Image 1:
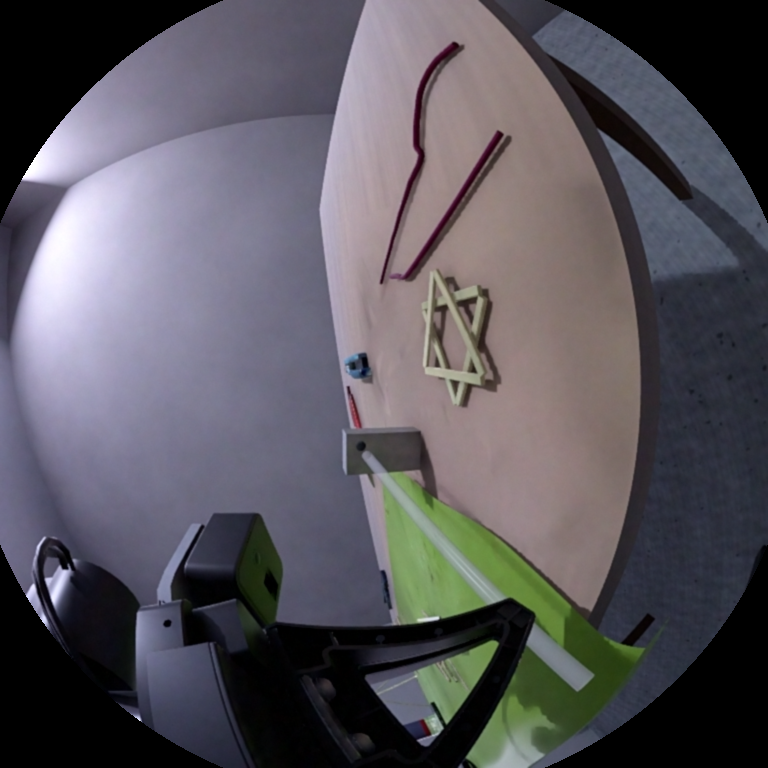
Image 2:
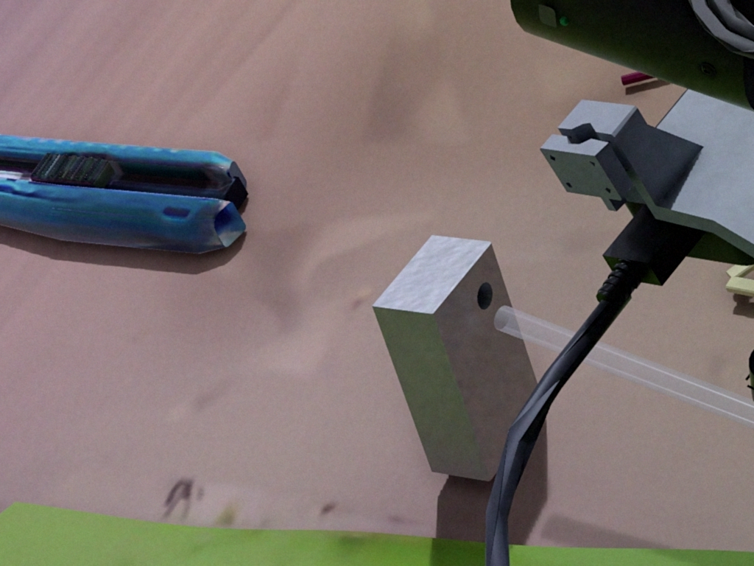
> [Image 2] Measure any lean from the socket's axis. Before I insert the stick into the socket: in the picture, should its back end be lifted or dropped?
Lifted
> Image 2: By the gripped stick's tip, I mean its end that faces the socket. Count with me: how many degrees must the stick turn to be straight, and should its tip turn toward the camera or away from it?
1.5 degrees, toward the camera.
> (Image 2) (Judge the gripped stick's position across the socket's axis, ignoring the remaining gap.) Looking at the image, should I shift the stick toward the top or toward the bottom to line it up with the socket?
Shift it toward the top of the image.
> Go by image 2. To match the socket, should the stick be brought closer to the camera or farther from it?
Farther
